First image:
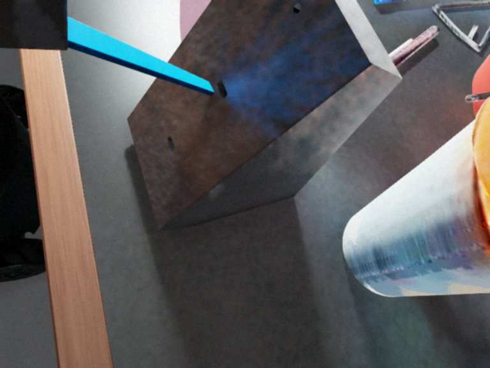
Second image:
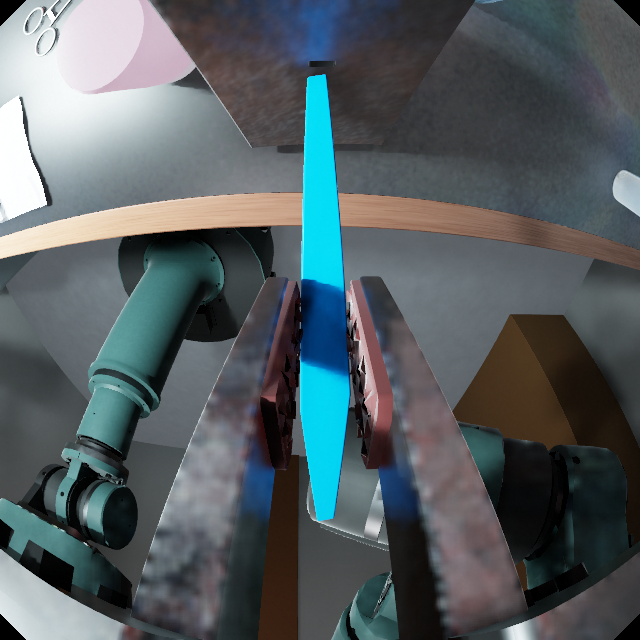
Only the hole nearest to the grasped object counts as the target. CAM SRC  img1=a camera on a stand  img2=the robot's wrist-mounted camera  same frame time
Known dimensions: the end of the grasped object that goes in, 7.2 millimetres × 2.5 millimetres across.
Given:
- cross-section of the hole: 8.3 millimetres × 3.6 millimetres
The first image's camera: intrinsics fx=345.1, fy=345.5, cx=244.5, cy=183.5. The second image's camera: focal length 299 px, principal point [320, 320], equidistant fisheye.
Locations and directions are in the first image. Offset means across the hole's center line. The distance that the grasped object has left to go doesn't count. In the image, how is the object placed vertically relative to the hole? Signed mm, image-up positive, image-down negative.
-1 mm
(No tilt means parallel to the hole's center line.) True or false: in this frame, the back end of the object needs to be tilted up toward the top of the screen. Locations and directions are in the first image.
False
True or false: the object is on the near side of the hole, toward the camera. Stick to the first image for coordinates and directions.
False
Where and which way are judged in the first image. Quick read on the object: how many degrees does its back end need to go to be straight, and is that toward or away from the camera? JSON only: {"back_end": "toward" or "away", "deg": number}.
{"back_end": "away", "deg": 6.8}
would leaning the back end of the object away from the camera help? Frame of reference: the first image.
yes
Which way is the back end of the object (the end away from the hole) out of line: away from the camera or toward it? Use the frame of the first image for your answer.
Toward it
